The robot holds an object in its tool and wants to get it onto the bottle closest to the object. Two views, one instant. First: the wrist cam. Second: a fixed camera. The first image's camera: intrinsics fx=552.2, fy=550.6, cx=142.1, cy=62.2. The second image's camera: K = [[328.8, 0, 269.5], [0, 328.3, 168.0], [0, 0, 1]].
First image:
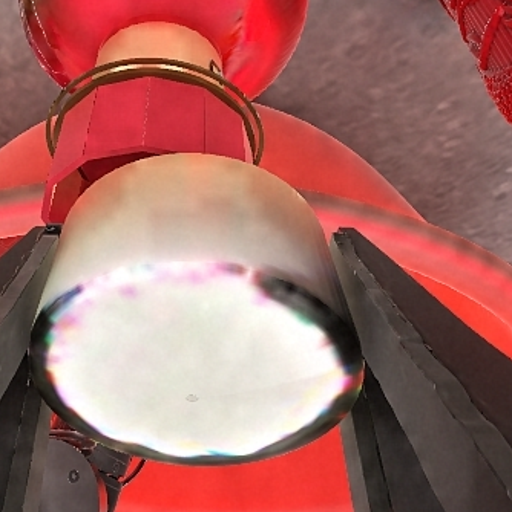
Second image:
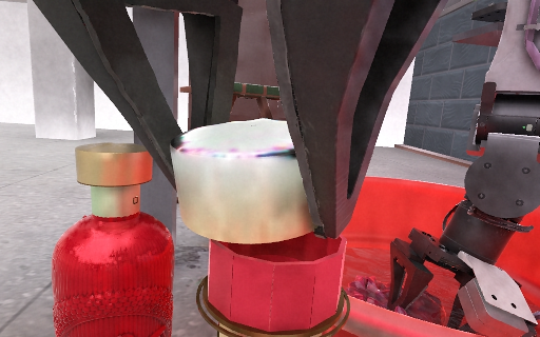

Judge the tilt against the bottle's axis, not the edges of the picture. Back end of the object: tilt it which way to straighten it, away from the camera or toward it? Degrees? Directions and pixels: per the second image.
Away from the camera, 8.0°
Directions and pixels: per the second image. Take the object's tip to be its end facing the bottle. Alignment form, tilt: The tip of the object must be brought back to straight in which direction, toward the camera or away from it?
The tip must be brought back 8.0° toward the camera.
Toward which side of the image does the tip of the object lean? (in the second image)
Right
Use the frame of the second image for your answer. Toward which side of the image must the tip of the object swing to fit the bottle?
Left
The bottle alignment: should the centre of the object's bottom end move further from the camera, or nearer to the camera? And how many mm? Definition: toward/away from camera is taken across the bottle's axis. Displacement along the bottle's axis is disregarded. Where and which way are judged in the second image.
4 mm nearer
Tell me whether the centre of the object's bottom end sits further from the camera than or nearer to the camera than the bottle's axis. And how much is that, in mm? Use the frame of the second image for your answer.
4 mm further
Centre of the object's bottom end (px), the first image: (190, 255)
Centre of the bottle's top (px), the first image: (148, 222)
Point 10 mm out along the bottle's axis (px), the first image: (144, 271)
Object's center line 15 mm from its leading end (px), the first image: (190, 332)
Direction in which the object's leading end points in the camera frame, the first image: [0.08, -0.47, 0.88]
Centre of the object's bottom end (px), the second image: (257, 205)
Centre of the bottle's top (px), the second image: (277, 232)
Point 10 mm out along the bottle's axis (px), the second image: (280, 199)
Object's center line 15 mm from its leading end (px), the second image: (255, 158)
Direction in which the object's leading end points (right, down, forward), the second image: [0.03, 0.95, 0.32]
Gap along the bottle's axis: 6 mm
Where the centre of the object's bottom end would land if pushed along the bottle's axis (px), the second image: (256, 225)
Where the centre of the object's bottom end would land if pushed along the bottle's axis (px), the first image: (190, 224)
